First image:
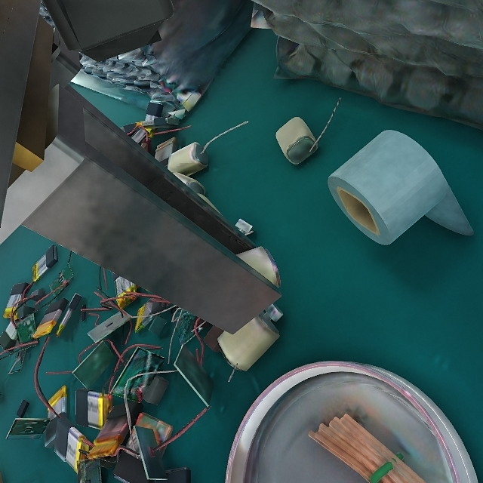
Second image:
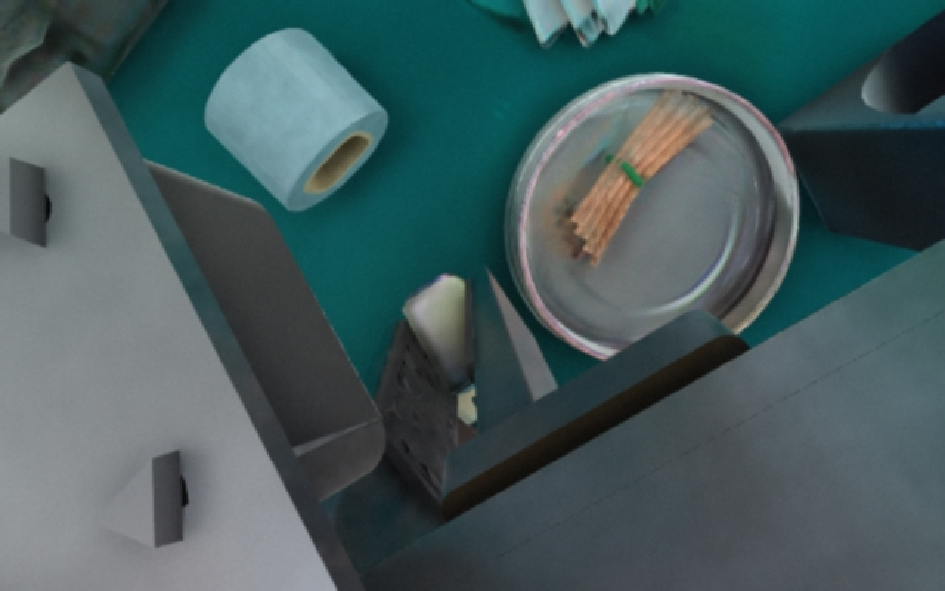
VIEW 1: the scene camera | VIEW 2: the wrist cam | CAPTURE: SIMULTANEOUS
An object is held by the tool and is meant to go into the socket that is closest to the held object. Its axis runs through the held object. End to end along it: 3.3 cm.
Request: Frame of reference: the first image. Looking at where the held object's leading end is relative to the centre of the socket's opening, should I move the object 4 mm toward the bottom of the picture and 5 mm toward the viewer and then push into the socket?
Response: No. Swing the object's rear end 20° toward the bottom of the picture and 5° away from the viewer, pivoting on its leading end. Then make that move, and push it straight in.
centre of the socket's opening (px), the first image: (357, 211)
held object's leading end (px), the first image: (274, 267)
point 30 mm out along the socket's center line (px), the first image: (295, 264)
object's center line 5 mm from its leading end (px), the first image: (261, 272)
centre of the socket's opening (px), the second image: (339, 163)
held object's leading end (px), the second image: (430, 288)
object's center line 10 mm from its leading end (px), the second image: (450, 323)
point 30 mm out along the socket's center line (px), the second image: (429, 252)
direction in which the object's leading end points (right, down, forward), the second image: [-0.50, -0.84, 0.22]
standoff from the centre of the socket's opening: 36 mm
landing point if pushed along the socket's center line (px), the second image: (323, 181)
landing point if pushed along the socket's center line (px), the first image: (347, 205)

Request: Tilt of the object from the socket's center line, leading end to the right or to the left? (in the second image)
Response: right

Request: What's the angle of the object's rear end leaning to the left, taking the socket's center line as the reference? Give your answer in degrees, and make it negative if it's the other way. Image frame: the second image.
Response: +14

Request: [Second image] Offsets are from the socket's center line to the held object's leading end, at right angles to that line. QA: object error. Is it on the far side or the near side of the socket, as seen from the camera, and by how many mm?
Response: Far side, 2 mm

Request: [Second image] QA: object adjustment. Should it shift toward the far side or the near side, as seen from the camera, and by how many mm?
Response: Near side, 2 mm
